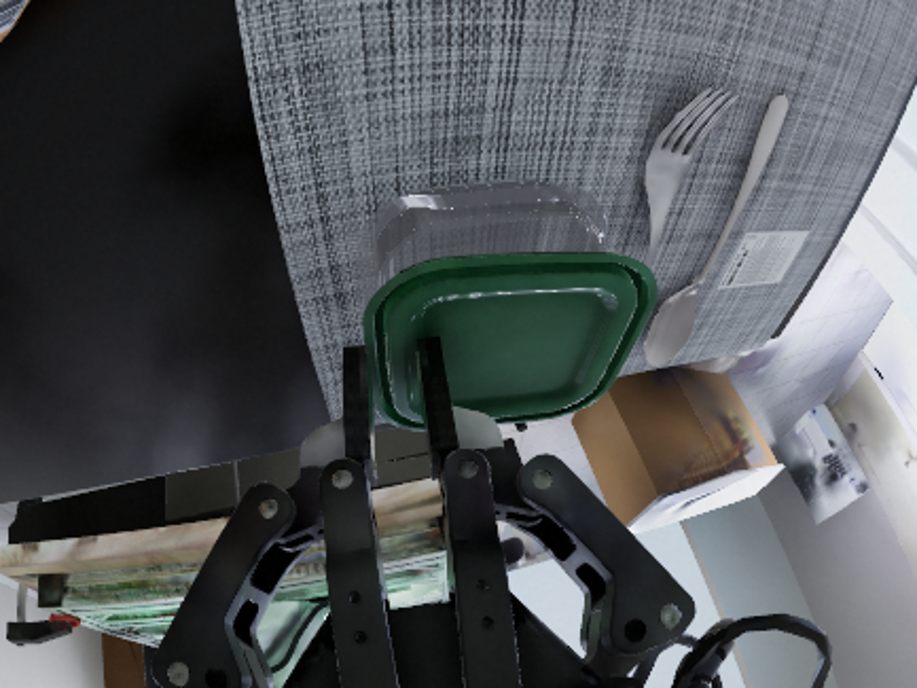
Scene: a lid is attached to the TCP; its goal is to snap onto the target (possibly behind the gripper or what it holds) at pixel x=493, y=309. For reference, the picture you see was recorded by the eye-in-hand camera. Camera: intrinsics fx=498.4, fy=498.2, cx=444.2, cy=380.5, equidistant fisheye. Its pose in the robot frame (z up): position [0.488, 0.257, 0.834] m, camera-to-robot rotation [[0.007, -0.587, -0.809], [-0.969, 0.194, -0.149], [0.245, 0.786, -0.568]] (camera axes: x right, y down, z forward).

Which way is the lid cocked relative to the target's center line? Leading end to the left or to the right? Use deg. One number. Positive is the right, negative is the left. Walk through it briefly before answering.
Leading end at (505,347)
10 mm back along its center line: (511,372)
If it were straight, that would be at (515,371)
The difference has a component of 3.7 px to the left
At about 3.13 px/mm, that's 3.7 / 3.13 = 1.2 mm
Its rear end leans asin(1.2 / 10) = 7° that way, so its leading end points to the right
So: 7
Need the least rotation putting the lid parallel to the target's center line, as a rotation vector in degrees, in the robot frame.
[6, 2, 0]
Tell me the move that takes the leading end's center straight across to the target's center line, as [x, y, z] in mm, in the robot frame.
[-6.0, -3.6, 0.0]
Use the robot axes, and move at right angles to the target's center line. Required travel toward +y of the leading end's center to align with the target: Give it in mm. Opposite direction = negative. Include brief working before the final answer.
Move to the right ≈ 1.3 mm, along [0.35, -0.94, 0.00]
Move away from the viewer ≈ 6.9 mm, along [-0.94, -0.35, 0.00]
y: 1.3 × -0.94 + 6.9 × -0.35 = -3.6 mm
So: -3.6
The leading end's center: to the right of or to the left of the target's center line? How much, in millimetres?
1.3 mm left
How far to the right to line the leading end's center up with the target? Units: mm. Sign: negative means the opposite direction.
1.3
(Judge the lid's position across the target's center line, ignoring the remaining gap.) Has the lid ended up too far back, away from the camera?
No
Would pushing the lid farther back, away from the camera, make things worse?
No
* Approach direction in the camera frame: [-0.25, -0.79, 0.57]
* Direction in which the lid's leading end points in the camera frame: [-0.13, -0.83, 0.55]
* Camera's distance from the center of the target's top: 18.5 cm
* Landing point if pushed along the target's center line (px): (484,299)
